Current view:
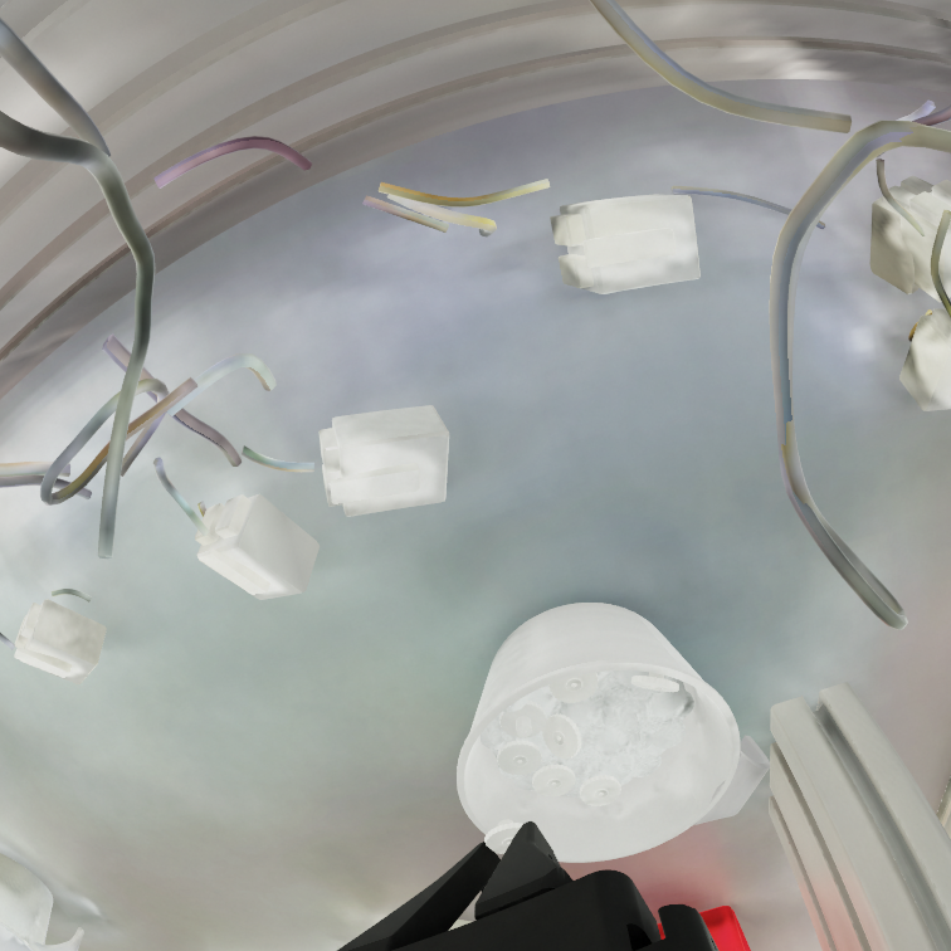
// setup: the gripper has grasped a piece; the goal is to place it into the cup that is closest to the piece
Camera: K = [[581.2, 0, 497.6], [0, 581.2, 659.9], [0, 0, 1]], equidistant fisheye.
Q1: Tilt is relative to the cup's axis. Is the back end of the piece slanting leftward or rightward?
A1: It slants rightward.

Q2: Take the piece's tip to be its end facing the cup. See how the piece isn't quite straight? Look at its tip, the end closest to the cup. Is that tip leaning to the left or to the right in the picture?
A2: Left

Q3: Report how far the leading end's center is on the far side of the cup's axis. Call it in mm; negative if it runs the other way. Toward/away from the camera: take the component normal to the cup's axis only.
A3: 11.7

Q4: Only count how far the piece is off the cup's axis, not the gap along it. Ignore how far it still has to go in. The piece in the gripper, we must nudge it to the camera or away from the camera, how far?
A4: To the camera, 11.7 mm.

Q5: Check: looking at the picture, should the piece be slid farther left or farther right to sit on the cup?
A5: Farther right

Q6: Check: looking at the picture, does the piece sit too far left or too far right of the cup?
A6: Too far left

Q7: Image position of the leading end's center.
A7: [505, 823]

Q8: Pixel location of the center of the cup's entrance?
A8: [602, 781]

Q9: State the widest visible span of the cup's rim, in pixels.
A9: 273 px

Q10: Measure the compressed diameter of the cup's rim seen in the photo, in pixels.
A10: 181 px

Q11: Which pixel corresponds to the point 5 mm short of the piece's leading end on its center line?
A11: [508, 836]

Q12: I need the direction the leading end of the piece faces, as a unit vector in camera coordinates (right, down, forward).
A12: [-0.18, -0.64, 0.75]

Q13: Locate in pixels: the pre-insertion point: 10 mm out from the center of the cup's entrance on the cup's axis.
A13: [607, 804]

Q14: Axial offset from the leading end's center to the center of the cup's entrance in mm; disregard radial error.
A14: 3.6 mm

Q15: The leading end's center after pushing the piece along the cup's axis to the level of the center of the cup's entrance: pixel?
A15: [505, 815]
